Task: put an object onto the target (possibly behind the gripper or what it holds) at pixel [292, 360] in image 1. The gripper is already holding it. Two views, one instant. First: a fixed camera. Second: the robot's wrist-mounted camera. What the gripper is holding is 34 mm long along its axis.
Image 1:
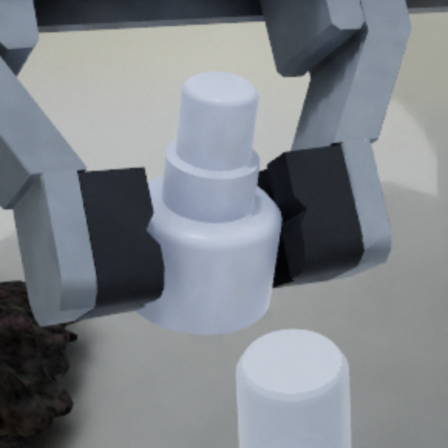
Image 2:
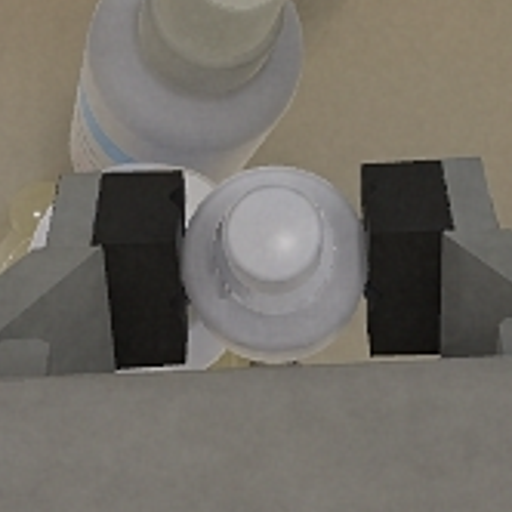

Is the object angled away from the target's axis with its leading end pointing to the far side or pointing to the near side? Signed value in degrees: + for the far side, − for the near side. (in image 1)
-3
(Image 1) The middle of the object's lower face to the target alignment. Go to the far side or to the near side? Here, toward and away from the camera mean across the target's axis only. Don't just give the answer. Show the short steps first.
Leading end at (197, 291), target at (292, 360)
Gap along the axis ≈ 12.3 mm
Pushed straight on, it lands at (203, 354)
Its miss has a component of 11.5 px to the far side
Scale that way ≈ 4.21 px/mm
Offset = 11.5 / 4.21 = 2.7 mm
So: Near side
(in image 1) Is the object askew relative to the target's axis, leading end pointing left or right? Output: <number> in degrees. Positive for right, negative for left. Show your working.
Leading end at (197, 291)
30 mm back along its center line: (218, 111)
If it were straight, that would be at (181, 115)
The difference has a component of 36.1 px right
At about 7.35 px/mm, that's 36.1 / 7.35 = 4.9 mm
Its upper end leans asin(4.9 / 30) = 9° that way, so its leading end points left
So: -9
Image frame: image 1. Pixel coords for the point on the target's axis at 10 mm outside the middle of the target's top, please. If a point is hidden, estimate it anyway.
(290, 308)
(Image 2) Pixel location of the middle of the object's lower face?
(276, 274)
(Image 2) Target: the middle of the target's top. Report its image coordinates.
(172, 228)
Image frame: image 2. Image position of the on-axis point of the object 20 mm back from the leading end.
(274, 251)
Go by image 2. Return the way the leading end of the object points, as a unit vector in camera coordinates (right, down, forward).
[-0.04, 0.27, 0.96]
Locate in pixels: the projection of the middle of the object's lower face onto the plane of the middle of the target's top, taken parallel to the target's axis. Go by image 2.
(261, 285)
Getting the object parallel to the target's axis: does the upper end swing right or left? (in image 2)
Right
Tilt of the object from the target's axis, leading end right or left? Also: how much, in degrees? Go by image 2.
10° right
